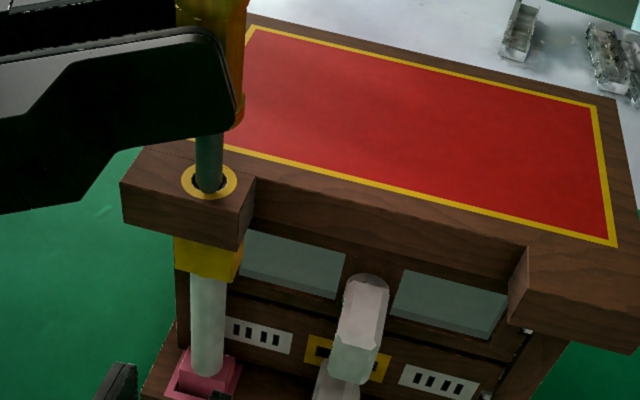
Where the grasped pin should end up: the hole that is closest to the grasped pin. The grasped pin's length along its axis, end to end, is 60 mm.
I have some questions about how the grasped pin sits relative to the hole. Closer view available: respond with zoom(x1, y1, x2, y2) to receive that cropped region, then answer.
zoom(140, 120, 250, 230)
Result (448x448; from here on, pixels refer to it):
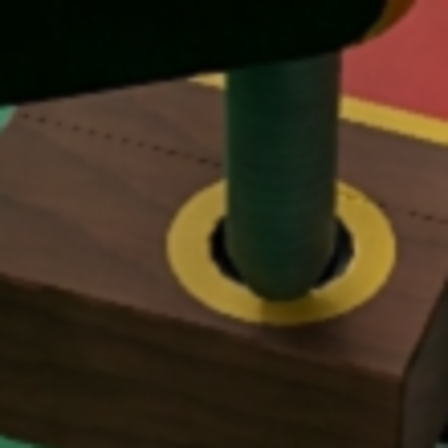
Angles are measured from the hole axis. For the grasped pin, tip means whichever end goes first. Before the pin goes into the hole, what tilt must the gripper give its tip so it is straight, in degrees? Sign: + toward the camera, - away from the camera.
+5°
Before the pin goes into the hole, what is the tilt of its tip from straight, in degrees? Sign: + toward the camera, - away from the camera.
-5°
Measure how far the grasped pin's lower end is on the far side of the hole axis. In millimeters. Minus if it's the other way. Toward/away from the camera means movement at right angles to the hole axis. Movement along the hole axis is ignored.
-3.8
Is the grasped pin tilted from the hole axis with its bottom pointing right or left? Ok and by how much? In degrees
0°
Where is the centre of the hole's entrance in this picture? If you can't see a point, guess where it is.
x=282, y=245
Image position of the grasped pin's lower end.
x=280, y=277
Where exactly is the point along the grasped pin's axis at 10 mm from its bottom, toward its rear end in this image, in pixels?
x=282, y=156
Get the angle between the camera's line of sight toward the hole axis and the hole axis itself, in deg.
47
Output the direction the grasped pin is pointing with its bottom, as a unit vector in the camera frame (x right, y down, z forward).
[-0.14, 0.64, 0.76]
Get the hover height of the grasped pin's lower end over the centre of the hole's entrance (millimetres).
1.0
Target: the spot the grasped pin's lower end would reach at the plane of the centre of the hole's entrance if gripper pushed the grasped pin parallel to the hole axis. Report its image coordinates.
x=280, y=290
